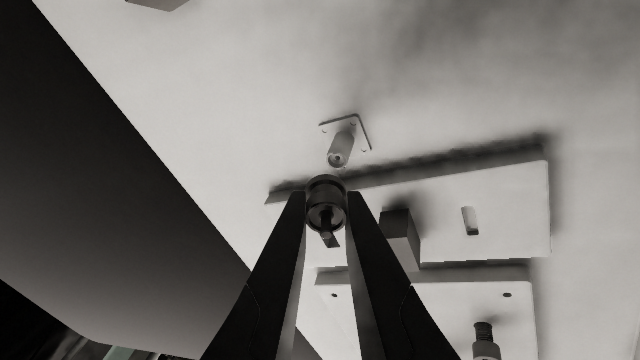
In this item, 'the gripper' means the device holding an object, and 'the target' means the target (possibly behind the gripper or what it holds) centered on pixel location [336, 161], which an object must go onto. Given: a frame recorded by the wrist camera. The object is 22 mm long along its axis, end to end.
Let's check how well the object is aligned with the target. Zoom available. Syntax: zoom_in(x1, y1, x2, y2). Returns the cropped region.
zoom_in(240, 90, 380, 230)
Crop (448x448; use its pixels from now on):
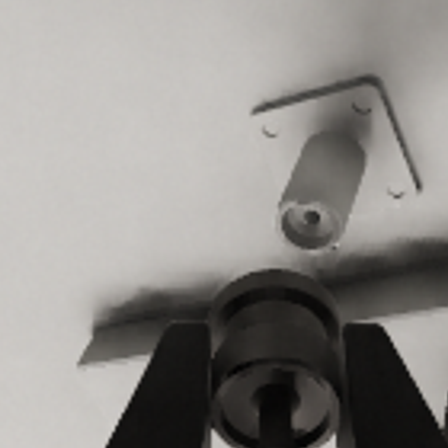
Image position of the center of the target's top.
(307, 227)
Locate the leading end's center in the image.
(274, 321)
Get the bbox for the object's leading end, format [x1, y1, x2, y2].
[207, 266, 340, 373]
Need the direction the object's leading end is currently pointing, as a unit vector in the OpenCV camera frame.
[0.00, -0.57, 0.82]
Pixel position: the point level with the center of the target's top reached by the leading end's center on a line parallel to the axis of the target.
(295, 264)
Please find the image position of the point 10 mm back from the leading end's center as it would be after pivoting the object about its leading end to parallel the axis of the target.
(250, 384)
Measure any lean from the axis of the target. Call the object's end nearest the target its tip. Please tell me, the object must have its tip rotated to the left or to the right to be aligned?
To the right.
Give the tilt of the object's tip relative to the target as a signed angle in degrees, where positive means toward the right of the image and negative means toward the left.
-13°
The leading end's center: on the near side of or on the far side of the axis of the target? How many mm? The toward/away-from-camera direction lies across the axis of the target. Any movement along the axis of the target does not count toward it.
far side, 5.7 mm
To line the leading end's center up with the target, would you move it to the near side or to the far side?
near side
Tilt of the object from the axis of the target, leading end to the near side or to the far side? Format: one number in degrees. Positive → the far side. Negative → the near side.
9
